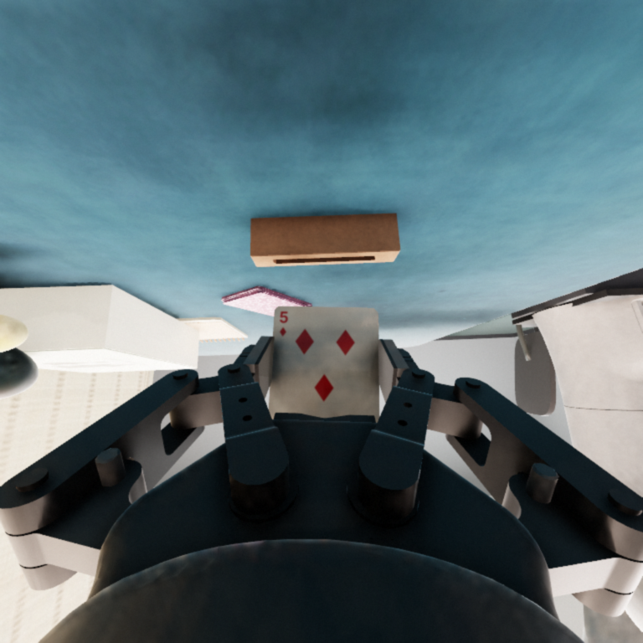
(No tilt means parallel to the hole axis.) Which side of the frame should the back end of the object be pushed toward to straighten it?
Right
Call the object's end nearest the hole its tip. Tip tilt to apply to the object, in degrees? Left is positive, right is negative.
+4°
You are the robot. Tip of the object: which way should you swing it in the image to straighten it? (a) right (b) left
b
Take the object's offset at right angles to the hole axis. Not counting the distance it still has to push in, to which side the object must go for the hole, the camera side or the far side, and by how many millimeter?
To the camera side, 2.1 mm.
